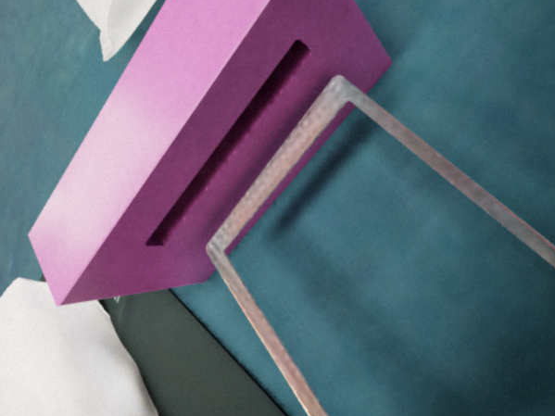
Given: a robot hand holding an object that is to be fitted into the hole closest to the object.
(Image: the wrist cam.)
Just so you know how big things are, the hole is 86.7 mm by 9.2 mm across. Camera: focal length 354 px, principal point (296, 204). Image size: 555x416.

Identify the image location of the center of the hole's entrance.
(221, 156)

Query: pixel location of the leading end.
(266, 169)

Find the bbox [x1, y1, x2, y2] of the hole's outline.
[143, 37, 312, 246]

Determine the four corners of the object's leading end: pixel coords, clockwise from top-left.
(335, 72), (340, 77), (211, 247), (203, 247)

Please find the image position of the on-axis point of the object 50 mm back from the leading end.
(358, 272)

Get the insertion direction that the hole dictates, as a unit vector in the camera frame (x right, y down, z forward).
[-0.60, -0.70, 0.40]

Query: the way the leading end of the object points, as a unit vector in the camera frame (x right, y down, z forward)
[-0.58, -0.66, 0.47]

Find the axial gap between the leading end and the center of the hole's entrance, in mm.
5.6 mm

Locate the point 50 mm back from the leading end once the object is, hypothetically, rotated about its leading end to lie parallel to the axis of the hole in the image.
(358, 276)

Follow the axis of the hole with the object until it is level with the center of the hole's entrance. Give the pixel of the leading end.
(258, 159)

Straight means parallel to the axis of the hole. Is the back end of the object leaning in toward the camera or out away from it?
toward

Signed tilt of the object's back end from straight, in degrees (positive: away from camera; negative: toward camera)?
-4.5°

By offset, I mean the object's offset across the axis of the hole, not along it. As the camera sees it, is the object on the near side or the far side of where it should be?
the far side

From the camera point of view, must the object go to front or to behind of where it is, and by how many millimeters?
To front, 15.1 mm

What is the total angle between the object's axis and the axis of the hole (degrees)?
4.6°
